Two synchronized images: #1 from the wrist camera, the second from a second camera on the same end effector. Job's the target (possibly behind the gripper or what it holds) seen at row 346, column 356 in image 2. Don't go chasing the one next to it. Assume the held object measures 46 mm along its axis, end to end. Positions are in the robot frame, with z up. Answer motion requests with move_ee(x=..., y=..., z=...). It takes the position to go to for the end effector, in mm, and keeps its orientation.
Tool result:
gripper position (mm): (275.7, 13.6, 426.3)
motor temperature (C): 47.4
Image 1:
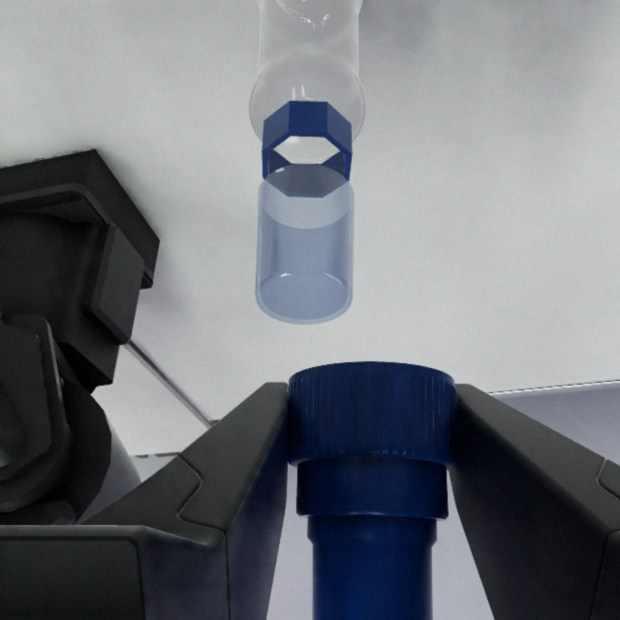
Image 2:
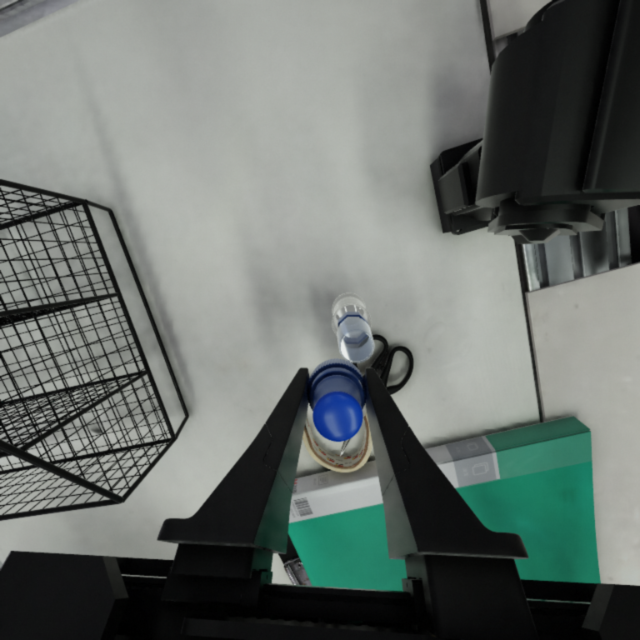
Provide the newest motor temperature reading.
47.4 C
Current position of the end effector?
(275.7, 13.6, 426.3)
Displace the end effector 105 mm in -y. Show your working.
Now at (275.7, 13.6, 426.3)
Move by (0.0, -105.0, 0.0)
x: 275.7 + 0.0 = 275.7
y: 13.6 - 105.0 = -91.4
z: 426.3 + 0.0 = 426.3
=> move_ee(x=275.7, y=-91.4, z=426.3)
